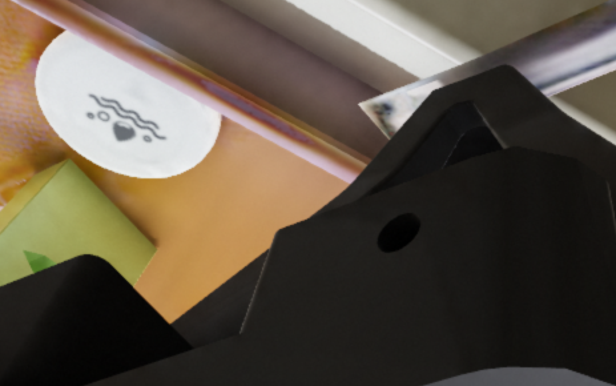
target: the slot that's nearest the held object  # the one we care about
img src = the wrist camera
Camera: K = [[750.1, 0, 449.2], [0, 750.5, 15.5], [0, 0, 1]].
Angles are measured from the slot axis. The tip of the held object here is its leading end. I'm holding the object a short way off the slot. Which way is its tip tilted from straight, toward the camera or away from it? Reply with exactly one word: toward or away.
toward

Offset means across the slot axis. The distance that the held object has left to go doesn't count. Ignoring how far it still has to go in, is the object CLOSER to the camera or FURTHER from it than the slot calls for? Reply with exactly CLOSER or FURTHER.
FURTHER

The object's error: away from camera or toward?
Away from the camera.

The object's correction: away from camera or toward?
Toward the camera.

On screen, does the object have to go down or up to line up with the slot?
Down

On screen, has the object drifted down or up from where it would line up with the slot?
Up

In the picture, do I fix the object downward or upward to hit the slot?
Fix it downward in the picture.
